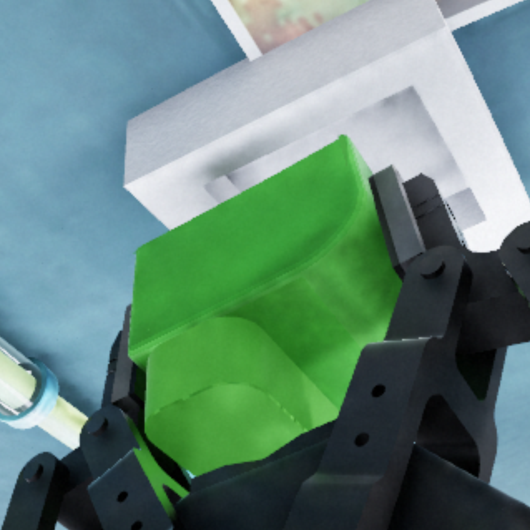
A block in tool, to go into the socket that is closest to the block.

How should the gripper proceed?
Swing the block's rear end 11° farther from the camera, pivoting on its leading end. Move the block 19.1 mm right and 9.0 mm farther from the camera. Then guide it straight in.

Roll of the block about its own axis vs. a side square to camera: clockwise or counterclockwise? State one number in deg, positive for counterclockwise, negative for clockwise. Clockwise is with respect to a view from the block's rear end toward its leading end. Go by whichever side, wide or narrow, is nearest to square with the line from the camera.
23
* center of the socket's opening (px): (354, 204)
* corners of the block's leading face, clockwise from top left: (132, 249), (345, 130), (448, 289), (261, 381)
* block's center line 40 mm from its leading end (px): (317, 384)
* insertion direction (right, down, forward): [-0.08, -0.69, 0.72]
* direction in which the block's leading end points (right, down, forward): [-0.06, -0.53, 0.84]
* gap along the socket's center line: 27.9 mm
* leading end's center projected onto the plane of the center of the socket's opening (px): (287, 196)
